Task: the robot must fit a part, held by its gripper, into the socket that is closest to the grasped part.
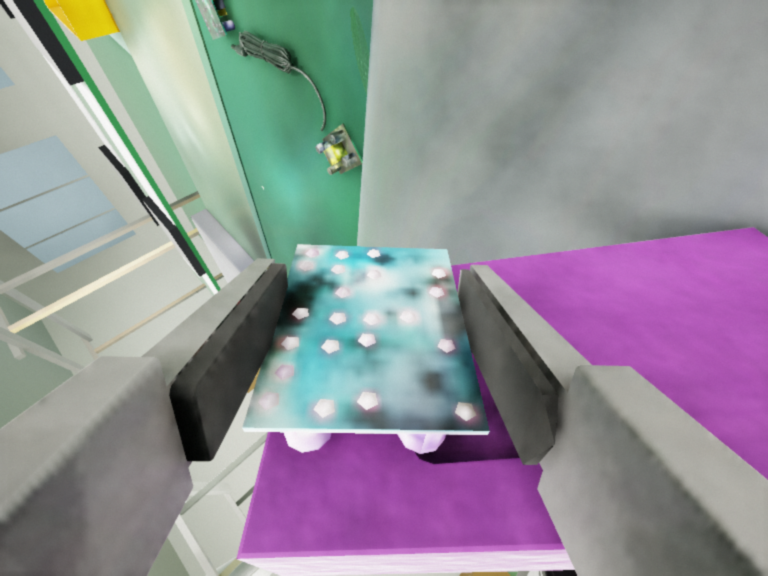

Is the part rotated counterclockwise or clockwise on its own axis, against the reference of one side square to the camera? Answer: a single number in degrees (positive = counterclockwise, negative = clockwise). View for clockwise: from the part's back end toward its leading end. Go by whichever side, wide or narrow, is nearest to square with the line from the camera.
-1
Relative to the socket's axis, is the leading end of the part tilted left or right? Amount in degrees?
left, 12°
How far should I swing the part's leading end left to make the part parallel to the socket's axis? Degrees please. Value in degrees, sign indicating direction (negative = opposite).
-12
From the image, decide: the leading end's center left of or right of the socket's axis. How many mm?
left, 27.0 mm
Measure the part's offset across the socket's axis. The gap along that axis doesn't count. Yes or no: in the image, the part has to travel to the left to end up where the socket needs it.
No
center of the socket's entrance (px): (473, 363)
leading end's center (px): (368, 359)
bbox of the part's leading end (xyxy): [280, 293, 446, 457]
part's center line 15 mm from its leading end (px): (369, 321)
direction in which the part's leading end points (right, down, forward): [-0.04, 0.73, 0.68]
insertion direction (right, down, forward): [0.17, 0.71, 0.68]
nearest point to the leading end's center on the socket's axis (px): (473, 346)
